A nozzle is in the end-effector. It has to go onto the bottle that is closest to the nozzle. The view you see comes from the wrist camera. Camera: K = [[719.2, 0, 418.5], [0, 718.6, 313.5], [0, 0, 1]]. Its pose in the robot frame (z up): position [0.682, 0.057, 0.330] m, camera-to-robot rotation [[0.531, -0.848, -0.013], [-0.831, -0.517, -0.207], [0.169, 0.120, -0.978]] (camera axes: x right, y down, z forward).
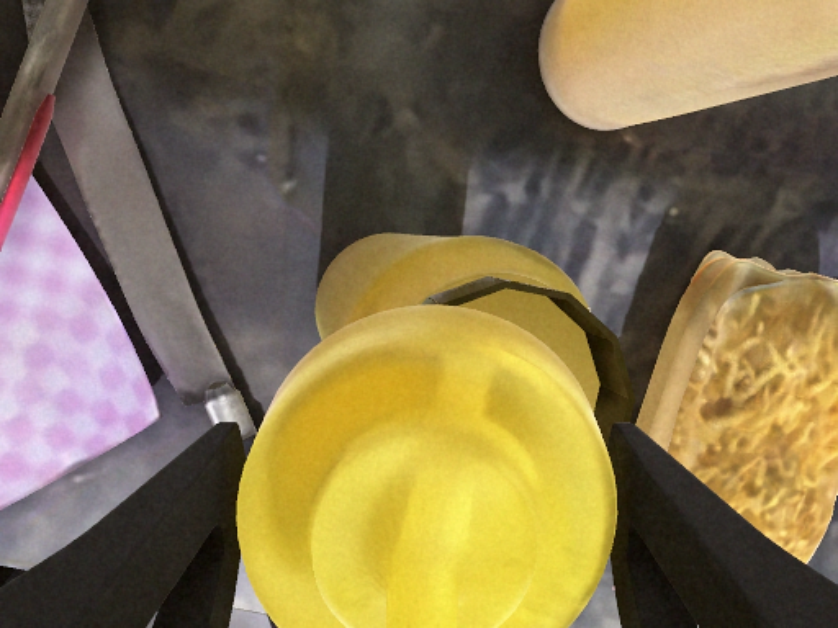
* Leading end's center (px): (426, 473)
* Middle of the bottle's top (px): (512, 411)
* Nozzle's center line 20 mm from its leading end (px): (424, 548)
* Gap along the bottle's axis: 22 mm
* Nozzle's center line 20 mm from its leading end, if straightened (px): (454, 524)
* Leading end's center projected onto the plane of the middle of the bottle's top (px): (406, 434)

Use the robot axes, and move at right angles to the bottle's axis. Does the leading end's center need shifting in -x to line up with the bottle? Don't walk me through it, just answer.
No

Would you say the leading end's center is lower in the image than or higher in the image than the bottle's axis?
Lower

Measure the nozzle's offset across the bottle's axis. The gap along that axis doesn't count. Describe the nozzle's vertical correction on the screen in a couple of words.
Move it up

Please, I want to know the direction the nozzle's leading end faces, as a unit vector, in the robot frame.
[0.24, -0.07, -0.97]

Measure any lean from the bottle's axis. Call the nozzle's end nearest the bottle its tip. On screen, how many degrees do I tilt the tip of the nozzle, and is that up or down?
9.7°, down

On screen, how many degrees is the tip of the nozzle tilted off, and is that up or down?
9.7°, up

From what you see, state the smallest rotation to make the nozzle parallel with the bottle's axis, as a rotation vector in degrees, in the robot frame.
[4, 14, 0]

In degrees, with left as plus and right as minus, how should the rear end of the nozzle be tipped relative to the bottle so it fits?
-11.1°

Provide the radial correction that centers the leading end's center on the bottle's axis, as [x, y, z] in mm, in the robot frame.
[14.0, -15.7, 0.0]
